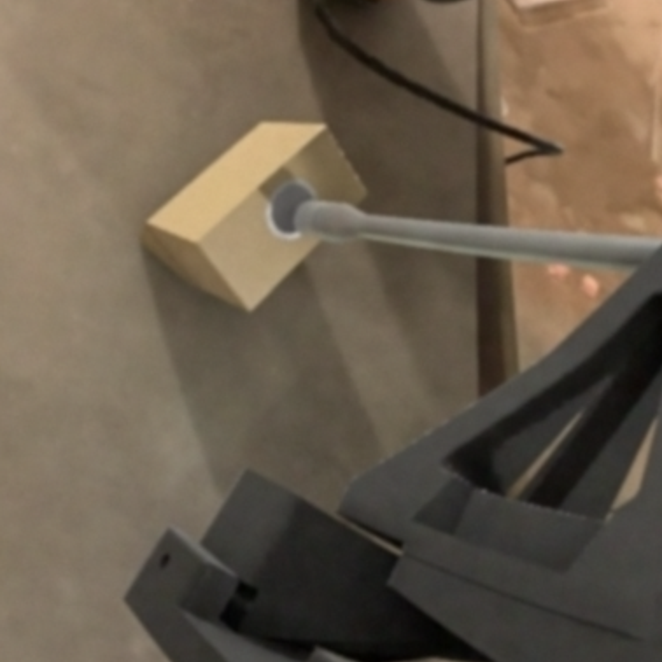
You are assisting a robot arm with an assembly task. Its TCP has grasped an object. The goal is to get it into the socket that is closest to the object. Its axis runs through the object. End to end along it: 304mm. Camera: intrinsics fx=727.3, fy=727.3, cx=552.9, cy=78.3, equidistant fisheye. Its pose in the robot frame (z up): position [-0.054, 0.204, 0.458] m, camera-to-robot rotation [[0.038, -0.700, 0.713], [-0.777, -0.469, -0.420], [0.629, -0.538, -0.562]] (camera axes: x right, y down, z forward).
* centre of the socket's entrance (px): [292, 209]
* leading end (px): [309, 218]
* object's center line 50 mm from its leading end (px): [368, 223]
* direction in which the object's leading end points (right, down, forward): [-0.68, 0.13, 0.72]
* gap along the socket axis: 0.0023 m
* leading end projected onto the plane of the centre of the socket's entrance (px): [306, 217]
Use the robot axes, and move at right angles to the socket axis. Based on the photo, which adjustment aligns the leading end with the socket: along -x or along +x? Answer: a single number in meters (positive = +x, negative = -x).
-0.0005
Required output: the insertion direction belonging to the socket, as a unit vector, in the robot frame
[0.40, 0.32, -0.86]
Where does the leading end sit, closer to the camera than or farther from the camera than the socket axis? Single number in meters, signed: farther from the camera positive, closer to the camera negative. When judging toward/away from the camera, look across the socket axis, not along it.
+0.0072
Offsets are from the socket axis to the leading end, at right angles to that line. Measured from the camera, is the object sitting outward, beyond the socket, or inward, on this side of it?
Outward
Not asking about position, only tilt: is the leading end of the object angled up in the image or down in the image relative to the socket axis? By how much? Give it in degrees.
down, 3.1°
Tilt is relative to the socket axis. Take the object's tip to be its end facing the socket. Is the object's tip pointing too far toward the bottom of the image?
Yes
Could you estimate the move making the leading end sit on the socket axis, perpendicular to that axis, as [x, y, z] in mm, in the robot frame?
[-0.5, 7.1, 2.4]
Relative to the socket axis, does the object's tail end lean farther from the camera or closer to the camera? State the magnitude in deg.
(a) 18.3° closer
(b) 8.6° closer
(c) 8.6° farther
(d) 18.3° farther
b
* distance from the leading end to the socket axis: 0.0076 m
